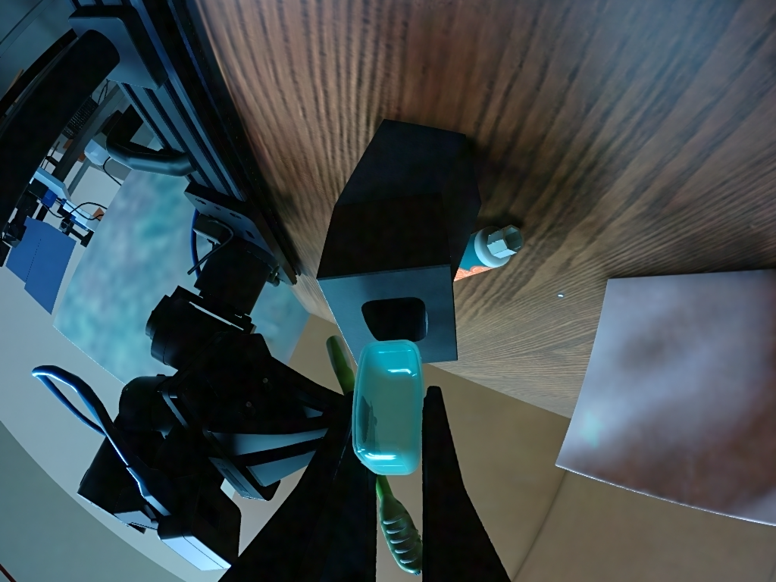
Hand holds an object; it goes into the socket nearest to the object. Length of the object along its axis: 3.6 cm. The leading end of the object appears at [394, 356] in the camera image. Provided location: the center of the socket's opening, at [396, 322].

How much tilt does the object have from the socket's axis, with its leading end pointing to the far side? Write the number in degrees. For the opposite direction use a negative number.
1.2
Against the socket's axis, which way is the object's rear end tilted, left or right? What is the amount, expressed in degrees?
0.8° left
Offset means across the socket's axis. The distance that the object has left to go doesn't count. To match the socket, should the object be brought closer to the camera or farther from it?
Closer
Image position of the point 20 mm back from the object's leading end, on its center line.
[391, 414]
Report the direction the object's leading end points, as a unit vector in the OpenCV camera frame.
[0.05, -0.72, 0.69]
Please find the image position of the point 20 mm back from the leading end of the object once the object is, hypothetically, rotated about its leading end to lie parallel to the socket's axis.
[392, 415]
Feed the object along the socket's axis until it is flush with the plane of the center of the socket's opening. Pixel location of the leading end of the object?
[395, 329]
